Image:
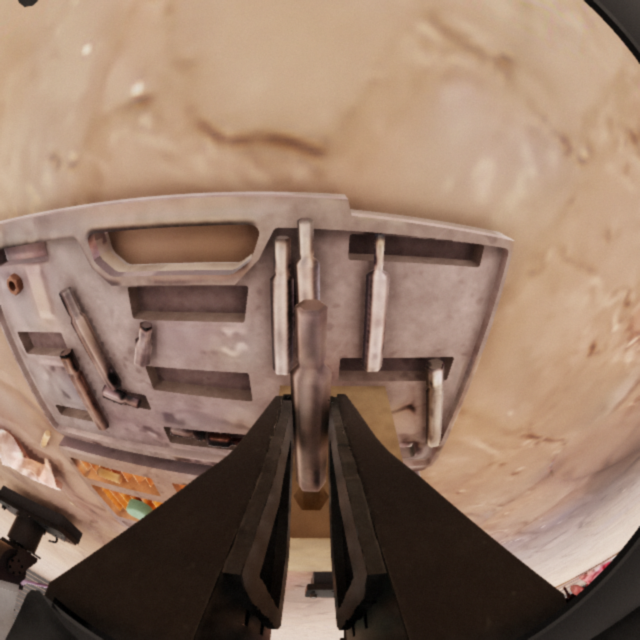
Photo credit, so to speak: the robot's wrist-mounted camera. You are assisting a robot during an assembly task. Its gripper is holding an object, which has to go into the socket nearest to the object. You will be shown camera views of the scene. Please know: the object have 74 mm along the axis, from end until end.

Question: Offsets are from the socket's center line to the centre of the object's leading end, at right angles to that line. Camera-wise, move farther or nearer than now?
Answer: Farther

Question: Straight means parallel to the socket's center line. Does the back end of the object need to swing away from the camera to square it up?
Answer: No

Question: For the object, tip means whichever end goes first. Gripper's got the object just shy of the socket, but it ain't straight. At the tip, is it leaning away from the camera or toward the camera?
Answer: Toward

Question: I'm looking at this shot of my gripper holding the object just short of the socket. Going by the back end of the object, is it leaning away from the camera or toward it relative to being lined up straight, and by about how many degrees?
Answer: Away from the camera, 2°
